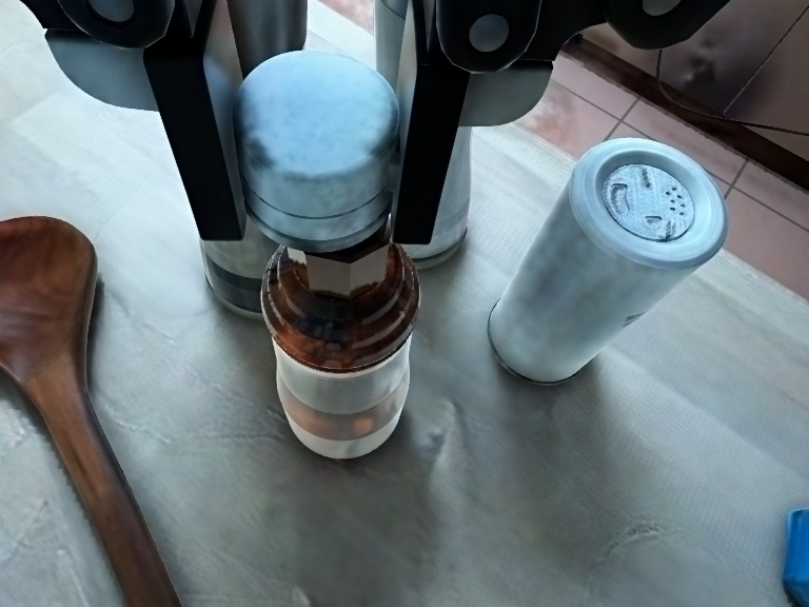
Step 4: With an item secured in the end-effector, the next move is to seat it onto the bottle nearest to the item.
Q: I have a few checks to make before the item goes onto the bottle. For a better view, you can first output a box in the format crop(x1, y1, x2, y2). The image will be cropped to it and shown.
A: crop(170, 10, 430, 270)
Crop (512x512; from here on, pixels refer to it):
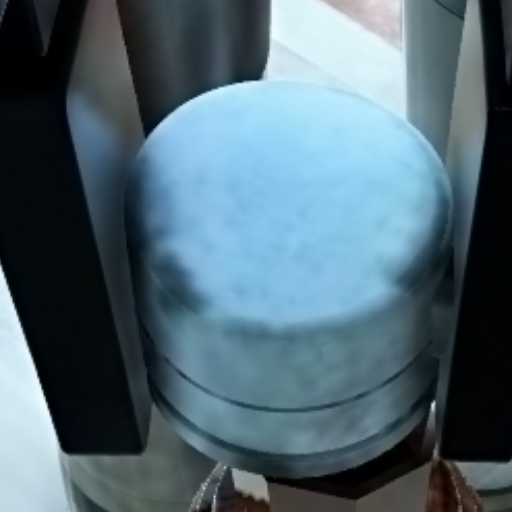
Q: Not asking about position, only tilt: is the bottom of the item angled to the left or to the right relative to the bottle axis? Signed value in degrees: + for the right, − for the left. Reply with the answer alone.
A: -1
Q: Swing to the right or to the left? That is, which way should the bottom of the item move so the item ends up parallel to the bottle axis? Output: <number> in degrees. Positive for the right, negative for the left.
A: 1
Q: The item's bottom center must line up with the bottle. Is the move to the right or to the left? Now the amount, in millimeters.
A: 3.9 mm right
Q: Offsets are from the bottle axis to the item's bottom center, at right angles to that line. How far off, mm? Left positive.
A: 3.9 mm
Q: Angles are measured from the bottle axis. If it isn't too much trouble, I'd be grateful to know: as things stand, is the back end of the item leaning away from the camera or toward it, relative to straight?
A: Toward
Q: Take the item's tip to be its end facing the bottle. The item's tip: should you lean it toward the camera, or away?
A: toward
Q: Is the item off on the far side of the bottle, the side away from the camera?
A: No
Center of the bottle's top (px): (337, 402)
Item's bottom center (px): (296, 347)
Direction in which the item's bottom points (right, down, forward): [-0.11, 0.40, 0.91]
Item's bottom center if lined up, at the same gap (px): (336, 338)
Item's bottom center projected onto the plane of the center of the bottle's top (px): (300, 411)
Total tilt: 2 degrees
